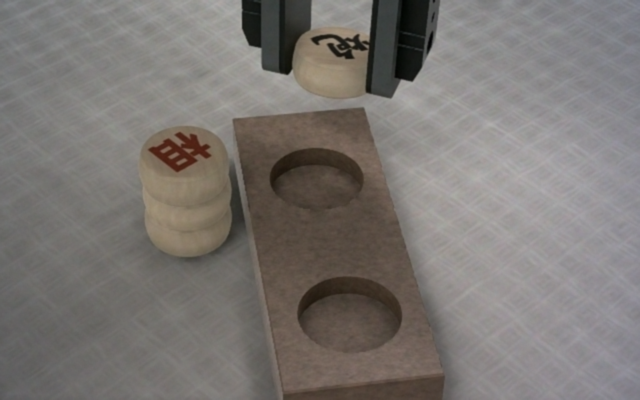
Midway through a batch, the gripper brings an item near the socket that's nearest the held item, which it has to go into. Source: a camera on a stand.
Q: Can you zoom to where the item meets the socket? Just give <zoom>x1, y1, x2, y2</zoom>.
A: <zoom>190, 0, 440, 250</zoom>
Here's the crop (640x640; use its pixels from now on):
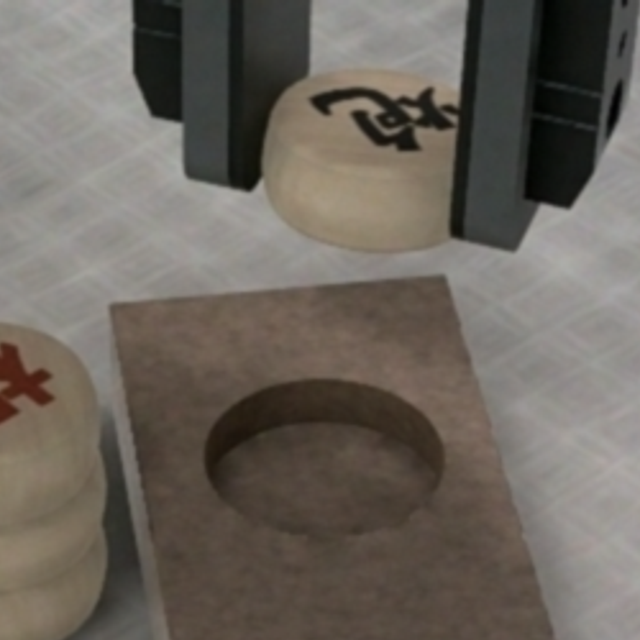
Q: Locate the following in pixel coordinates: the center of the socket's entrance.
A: (324, 456)
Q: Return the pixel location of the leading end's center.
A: (372, 203)
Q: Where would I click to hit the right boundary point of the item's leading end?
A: (481, 211)
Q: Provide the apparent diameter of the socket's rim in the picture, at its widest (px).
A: 242 px
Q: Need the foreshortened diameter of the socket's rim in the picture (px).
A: 158 px
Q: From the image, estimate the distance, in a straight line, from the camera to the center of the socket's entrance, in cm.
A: 38.7 cm
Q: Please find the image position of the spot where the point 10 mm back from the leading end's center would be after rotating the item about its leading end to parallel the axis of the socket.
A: (375, 127)
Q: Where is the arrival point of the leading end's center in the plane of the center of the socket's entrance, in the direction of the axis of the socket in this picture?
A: (366, 403)
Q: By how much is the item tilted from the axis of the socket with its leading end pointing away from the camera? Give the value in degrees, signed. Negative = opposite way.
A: -7
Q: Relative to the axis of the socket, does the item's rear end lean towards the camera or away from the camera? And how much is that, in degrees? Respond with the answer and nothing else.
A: away, 7°
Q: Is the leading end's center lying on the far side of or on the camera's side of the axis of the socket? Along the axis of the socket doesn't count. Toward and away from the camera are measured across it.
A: far side
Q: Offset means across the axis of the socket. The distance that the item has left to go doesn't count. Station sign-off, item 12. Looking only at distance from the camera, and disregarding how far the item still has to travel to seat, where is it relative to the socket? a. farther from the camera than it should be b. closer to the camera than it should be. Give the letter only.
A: a
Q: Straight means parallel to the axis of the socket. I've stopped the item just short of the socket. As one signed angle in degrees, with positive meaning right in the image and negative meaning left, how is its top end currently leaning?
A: 3°
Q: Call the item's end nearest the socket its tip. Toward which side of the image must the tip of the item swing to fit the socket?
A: Right
